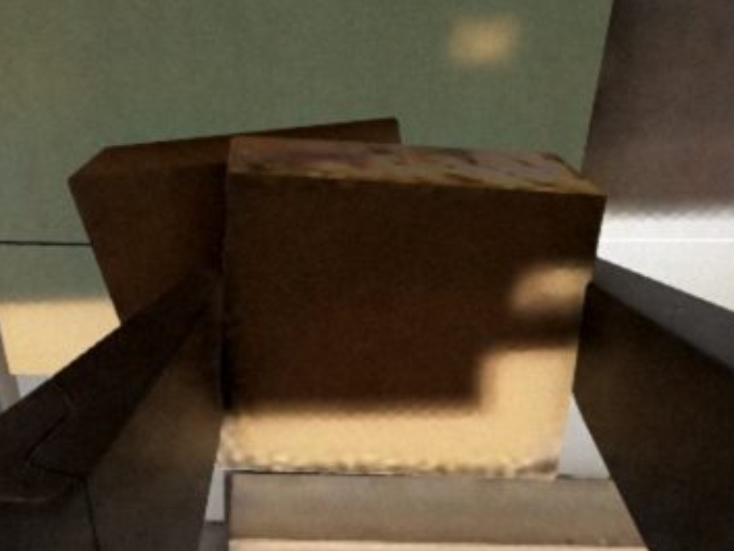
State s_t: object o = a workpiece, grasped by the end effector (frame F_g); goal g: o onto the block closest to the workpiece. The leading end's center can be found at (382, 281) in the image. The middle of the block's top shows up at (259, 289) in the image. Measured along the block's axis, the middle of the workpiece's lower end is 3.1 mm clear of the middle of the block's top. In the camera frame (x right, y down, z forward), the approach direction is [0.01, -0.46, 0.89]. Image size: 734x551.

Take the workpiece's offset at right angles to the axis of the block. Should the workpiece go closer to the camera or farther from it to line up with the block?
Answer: Farther

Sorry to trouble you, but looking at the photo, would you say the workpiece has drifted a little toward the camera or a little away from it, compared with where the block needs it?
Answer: toward

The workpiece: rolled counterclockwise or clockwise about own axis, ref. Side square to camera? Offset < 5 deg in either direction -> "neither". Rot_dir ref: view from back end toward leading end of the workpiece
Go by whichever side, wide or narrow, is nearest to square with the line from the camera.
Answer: clockwise

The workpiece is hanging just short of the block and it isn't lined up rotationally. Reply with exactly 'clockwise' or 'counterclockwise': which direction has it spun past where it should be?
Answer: clockwise

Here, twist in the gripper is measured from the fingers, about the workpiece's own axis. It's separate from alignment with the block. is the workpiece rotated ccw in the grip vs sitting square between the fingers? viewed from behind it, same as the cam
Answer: no

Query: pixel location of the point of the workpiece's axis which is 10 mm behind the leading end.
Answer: (388, 325)

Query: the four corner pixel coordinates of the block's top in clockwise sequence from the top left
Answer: (62, 180), (392, 125), (430, 385), (152, 422)

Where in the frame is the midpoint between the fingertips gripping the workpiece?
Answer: (368, 297)

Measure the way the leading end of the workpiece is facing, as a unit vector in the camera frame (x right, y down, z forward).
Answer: [0.02, -0.44, 0.90]

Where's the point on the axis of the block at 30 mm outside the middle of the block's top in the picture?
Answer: (245, 445)

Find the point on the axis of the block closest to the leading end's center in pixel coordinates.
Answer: (258, 302)

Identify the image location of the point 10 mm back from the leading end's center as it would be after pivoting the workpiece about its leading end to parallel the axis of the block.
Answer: (389, 326)

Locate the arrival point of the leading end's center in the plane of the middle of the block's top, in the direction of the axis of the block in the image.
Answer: (380, 269)
